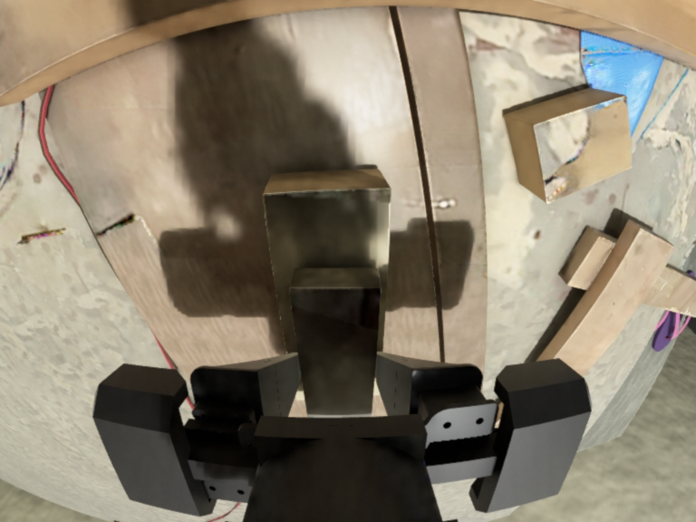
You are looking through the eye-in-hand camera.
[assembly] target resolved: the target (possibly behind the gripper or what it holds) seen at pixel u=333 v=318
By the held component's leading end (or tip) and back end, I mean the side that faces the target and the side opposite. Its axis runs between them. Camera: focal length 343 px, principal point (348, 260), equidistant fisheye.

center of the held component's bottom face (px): (338, 346)
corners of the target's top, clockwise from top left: (260, 193), (392, 186), (380, 395), (295, 401)
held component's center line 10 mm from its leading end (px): (337, 359)
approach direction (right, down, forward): [-0.08, -0.50, 0.86]
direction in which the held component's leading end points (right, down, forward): [0.00, -0.51, 0.86]
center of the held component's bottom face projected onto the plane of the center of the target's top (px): (337, 342)
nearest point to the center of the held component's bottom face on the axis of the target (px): (333, 323)

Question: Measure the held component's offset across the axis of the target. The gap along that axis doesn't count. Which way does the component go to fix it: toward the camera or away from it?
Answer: Toward the camera, 18 mm.

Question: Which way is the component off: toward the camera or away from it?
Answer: Away from the camera, 18 mm.

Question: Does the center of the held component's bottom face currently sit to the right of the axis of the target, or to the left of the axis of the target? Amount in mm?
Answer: 2 mm right

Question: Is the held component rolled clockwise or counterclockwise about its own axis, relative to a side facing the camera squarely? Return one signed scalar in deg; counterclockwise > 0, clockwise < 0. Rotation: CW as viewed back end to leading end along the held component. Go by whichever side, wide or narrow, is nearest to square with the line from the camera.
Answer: +2

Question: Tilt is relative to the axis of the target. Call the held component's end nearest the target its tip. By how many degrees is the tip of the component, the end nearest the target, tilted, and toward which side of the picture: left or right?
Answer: 4° to the right

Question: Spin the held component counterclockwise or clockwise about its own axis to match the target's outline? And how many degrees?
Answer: 1° counterclockwise

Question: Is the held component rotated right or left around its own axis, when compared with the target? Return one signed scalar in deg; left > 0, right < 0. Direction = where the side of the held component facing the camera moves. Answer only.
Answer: -1
